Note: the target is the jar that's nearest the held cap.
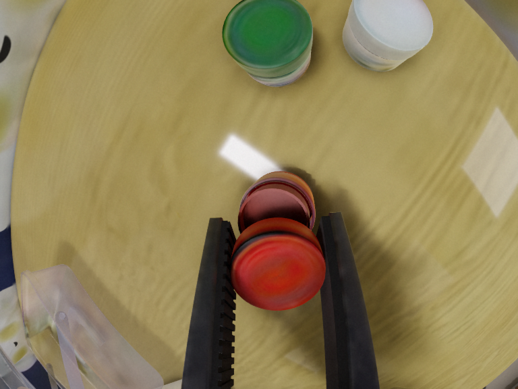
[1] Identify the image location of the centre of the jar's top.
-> (273, 224)

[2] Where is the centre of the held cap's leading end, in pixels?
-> (277, 258)

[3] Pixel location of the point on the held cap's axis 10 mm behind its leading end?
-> (277, 273)

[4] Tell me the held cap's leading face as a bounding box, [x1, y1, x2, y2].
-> [232, 217, 321, 292]

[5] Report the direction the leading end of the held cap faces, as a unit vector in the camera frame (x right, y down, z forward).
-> [0.05, -0.28, 0.96]

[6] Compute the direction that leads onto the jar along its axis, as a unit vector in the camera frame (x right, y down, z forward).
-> [0.18, -0.23, 0.96]

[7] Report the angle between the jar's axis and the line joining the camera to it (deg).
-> 22 degrees

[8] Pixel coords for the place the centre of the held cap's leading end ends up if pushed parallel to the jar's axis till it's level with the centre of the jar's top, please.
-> (278, 252)

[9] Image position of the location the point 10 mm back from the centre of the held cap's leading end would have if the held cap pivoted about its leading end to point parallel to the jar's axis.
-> (273, 272)

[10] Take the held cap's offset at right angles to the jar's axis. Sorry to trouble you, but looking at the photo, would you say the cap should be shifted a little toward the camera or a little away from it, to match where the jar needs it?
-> toward

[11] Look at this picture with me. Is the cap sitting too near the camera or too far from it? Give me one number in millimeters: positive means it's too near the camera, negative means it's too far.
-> -10.9 mm

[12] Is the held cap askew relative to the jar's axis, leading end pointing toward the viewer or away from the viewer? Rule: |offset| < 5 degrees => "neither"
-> neither

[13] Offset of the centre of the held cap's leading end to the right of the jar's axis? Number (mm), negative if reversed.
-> 5.1

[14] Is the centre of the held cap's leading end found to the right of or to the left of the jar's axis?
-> Right

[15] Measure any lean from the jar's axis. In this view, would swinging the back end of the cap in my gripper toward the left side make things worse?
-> No

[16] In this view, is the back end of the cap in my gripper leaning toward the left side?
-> No
